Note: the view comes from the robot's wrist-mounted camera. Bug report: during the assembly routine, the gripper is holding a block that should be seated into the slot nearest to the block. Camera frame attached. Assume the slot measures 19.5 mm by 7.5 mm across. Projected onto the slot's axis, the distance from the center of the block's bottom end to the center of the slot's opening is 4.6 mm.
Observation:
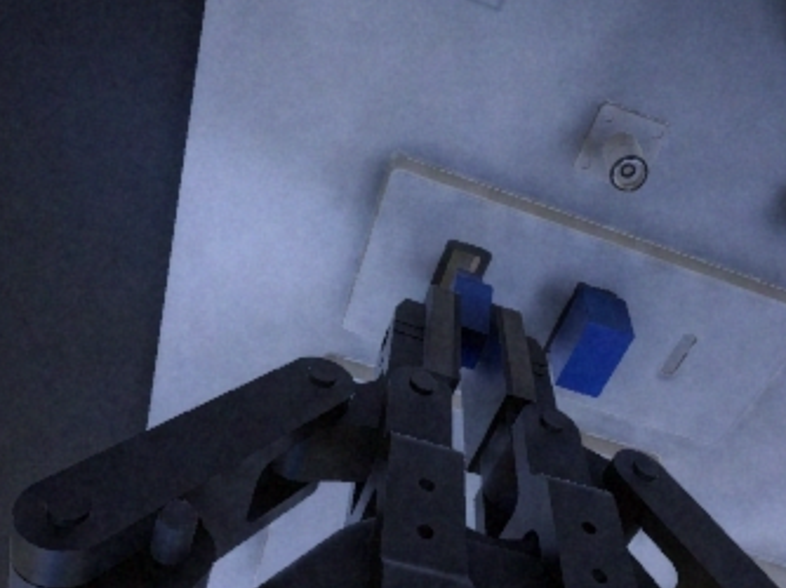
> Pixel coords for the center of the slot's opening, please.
(455, 284)

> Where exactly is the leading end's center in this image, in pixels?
(457, 302)

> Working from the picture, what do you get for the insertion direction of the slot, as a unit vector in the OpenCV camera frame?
[0.08, -0.60, 0.80]

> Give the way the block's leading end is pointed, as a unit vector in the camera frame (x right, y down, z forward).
[-0.02, -0.46, 0.89]

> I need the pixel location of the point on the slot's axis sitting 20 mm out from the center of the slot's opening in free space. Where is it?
(451, 326)

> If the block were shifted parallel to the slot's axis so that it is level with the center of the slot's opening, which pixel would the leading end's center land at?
(458, 293)

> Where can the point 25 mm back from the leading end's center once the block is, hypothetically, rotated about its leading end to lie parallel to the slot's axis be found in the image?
(452, 359)

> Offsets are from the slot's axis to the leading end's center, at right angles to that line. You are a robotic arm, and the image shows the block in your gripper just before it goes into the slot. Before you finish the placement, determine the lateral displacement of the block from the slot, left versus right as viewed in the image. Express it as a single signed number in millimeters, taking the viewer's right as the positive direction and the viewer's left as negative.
+1.0 mm

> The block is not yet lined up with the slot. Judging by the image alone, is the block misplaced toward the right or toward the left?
Toward the right

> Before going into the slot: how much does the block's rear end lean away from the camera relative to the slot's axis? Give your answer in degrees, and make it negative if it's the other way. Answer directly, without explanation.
-9.6

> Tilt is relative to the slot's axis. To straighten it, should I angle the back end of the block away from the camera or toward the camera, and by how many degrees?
Away from the camera, 9.6 degrees

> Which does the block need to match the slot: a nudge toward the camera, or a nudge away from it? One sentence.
It needs a nudge toward the camera.

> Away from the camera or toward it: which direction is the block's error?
Away from the camera.
